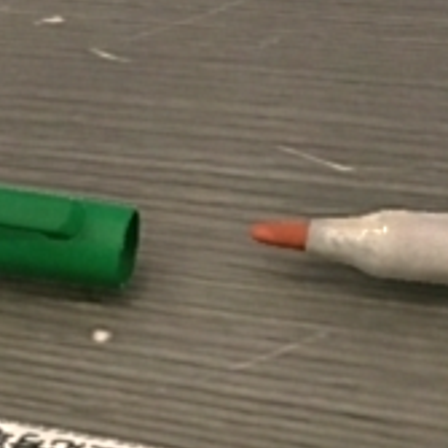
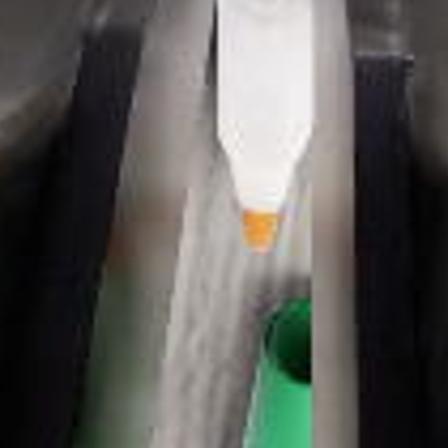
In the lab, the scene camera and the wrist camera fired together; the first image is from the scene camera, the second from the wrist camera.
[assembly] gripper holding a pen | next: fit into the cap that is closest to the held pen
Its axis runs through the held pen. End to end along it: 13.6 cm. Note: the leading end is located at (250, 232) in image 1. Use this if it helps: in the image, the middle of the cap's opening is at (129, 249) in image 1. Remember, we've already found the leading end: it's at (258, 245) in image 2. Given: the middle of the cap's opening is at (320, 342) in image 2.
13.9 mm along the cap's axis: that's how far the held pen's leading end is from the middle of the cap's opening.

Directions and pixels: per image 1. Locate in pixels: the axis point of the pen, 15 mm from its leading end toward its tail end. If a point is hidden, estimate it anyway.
(371, 242)

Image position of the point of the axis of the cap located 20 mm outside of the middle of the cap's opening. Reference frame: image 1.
(286, 270)

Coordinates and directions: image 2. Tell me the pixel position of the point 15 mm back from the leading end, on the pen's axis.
(264, 136)

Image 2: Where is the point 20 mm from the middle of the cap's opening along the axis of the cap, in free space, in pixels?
(346, 206)

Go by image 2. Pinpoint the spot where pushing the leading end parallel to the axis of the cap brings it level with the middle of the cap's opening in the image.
(244, 338)

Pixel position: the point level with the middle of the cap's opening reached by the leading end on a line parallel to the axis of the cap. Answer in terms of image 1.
(144, 218)

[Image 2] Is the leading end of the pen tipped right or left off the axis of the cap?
right

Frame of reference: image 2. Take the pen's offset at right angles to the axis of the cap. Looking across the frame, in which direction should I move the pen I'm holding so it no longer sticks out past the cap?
To the right.

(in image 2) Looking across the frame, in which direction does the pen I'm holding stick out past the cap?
To the left.

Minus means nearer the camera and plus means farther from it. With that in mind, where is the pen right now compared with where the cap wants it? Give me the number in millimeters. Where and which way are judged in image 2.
-1.1 mm

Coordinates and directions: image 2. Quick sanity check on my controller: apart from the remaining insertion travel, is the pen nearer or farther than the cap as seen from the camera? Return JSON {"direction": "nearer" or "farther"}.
{"direction": "nearer"}

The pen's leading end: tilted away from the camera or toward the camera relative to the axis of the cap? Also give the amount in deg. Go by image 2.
away, 1 degree

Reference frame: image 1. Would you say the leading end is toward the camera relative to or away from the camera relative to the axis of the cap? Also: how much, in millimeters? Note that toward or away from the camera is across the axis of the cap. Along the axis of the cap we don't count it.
away, 6.0 mm

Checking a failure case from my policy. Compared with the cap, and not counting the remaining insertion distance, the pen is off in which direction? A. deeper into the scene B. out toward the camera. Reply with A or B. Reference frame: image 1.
A
